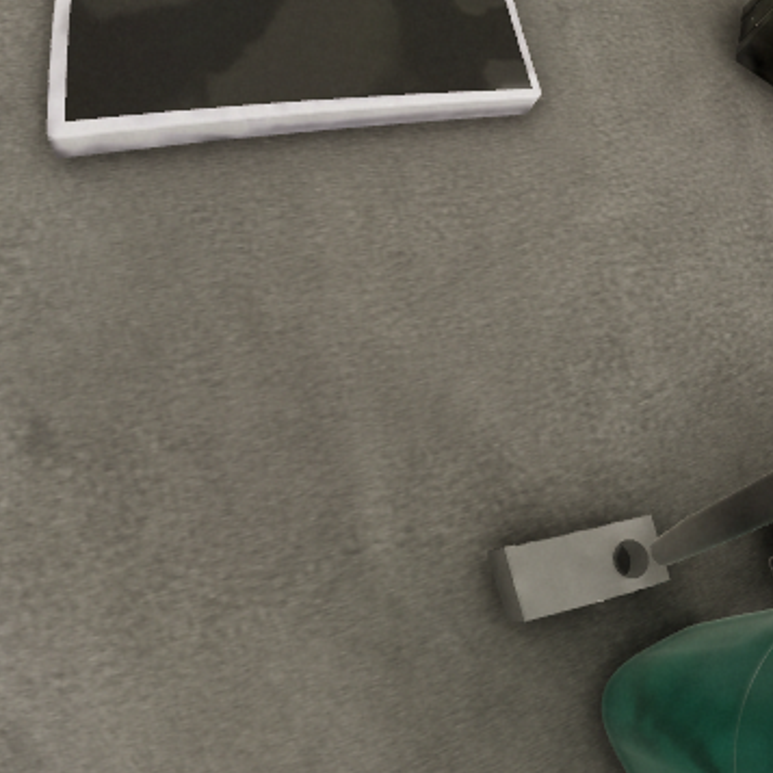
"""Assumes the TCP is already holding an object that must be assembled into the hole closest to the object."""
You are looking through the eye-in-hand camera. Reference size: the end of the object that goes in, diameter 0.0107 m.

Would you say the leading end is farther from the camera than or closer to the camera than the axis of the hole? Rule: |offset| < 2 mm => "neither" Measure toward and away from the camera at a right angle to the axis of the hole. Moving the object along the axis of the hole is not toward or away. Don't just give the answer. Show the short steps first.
Leading end at (659, 553), hole at (631, 559)
Gap along the axis ≈ 14.6 mm
Pushed straight in, it lands at (639, 556)
Its miss has a component of 8.6 px farther from the camera
Scale that way ≈ 2.67 px/mm
Offset = 8.6 / 2.67 = 3.2 mm
=> Farther

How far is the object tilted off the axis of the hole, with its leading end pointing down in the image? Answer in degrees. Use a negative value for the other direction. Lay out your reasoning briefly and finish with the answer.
Leading end at (659, 553)
50 mm back along its center line: (755, 504)
If it were straight, that would be at (748, 538)
The difference has a component of 33.1 px up in the image
At about 3.62 px/mm, that's 33.1 / 3.62 = 9.1 mm
Its tail end leans asin(9.1 / 50) = 10° that way, so its leading end points down in the image
=> 10

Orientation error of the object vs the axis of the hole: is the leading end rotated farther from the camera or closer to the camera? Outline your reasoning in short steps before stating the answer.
Leading end at (659, 553)
50 mm back along its center line: (755, 504)
If it were straight, that would be at (748, 538)
The difference has a component of 15.9 px farther from the camera
At about 3.03 px/mm, that's 15.9 / 3.03 = 5.2 mm
Its tail end leans asin(5.2 / 50) = 6° that way, so its leading end points closer to the camera
=> Closer

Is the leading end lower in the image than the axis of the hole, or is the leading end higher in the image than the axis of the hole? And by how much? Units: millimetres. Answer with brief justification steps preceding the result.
Leading end at (659, 553), hole at (631, 559)
Gap along the axis ≈ 14.6 mm
Pushed straight in, it lands at (639, 556)
Its miss has a component of 1.6 px up in the image
Scale that way ≈ 2.93 px/mm
Offset = 1.6 / 2.93 = 0.5 mm
=> 0.5 mm higher
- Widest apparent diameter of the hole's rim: 40 px
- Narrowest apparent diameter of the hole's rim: 35 px
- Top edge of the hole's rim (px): (627, 539)
